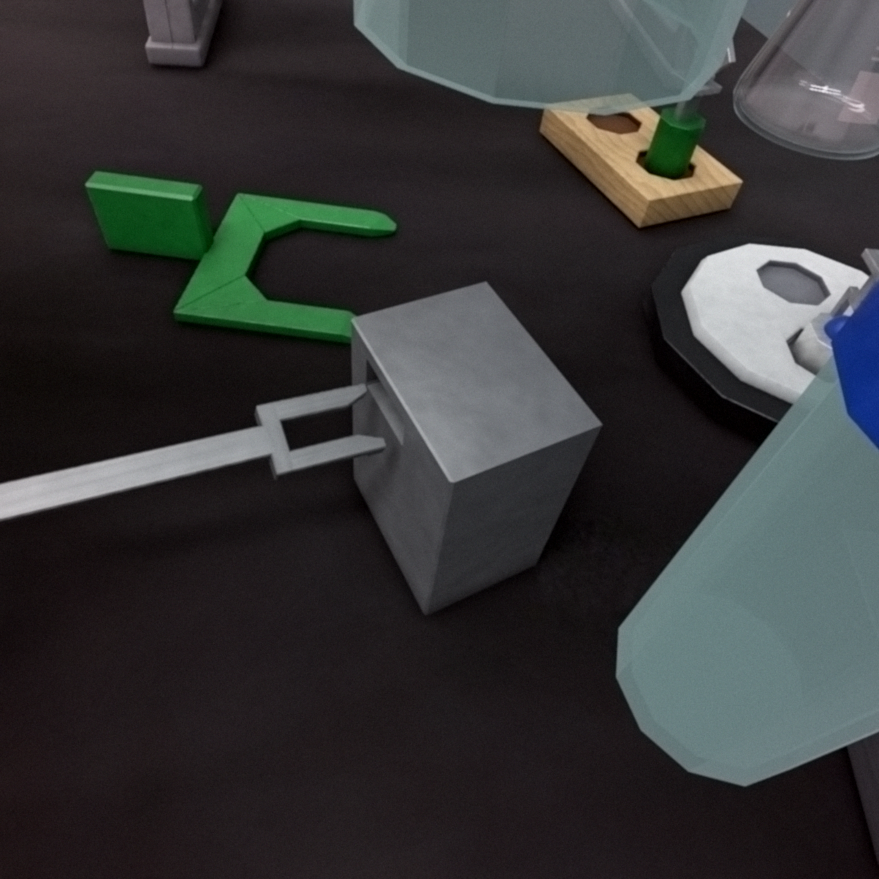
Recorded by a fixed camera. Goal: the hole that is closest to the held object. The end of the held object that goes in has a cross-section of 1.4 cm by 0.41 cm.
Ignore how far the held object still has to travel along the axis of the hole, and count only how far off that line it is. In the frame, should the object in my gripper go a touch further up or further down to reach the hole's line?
up
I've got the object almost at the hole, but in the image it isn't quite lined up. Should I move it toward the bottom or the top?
top
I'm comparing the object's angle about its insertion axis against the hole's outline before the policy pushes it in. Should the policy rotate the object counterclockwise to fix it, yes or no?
Yes.
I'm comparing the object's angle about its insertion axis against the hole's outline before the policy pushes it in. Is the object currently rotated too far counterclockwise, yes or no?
No.
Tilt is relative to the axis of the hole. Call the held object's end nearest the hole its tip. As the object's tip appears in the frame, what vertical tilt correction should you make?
Tip tilted up
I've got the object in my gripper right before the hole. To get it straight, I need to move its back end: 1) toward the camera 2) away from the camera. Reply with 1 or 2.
2
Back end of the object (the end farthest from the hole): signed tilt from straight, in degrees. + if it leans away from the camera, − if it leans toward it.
-4°
